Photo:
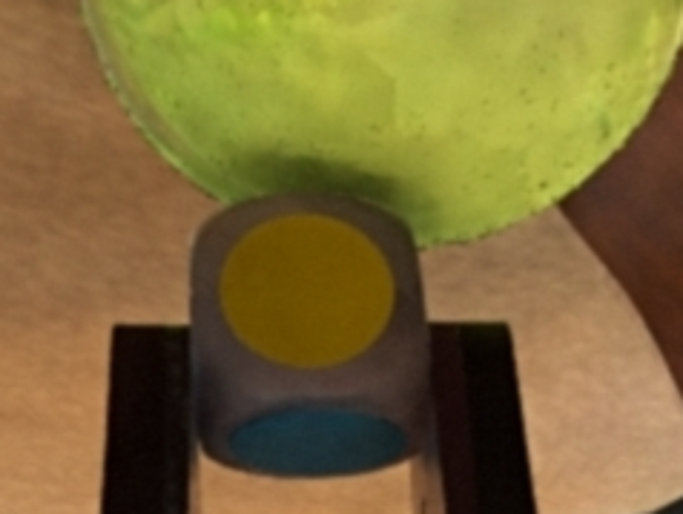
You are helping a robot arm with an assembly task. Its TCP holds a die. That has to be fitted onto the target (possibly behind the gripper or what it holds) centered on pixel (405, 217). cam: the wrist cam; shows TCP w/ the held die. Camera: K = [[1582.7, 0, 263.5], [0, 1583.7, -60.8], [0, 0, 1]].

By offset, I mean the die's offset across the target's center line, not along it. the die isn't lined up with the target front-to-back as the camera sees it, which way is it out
forward, toward the camera
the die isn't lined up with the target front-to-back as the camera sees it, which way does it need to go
back, away from the camera
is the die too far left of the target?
yes
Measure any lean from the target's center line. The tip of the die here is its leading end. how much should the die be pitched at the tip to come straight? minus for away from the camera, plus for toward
+3.0°
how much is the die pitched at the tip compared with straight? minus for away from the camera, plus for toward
-3.0°
